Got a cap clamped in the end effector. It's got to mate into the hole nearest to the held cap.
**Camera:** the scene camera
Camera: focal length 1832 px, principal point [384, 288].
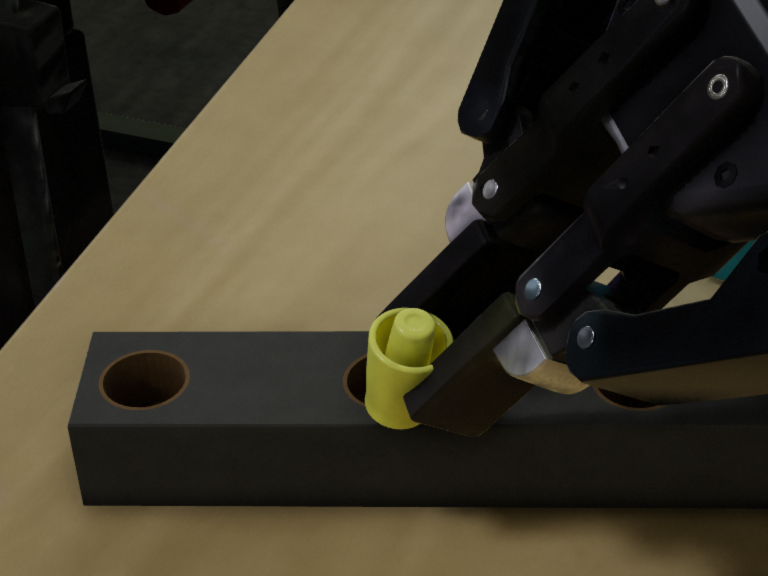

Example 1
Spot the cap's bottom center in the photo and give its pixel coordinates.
[397, 403]

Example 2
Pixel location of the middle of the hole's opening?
[388, 379]

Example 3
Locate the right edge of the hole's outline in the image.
[430, 377]

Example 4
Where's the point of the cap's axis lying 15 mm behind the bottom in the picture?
[406, 361]

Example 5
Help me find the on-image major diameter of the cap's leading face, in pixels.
66

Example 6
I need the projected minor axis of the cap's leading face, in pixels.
51

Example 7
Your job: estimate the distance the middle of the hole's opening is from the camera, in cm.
42.6 cm

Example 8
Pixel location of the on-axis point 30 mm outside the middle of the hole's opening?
[383, 277]

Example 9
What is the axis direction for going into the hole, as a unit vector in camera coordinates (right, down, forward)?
[0.04, 0.78, 0.62]

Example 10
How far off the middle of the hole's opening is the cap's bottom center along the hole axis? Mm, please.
4.4 mm

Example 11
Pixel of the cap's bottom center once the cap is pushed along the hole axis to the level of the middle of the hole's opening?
[397, 418]

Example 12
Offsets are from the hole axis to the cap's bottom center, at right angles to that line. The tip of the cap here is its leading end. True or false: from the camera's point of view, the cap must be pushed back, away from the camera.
True

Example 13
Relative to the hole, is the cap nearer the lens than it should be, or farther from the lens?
Nearer

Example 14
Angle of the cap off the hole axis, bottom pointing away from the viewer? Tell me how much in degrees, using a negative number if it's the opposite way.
9.9

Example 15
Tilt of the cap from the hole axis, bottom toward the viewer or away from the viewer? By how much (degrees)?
9.9° away

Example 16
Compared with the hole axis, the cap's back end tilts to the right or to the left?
Right
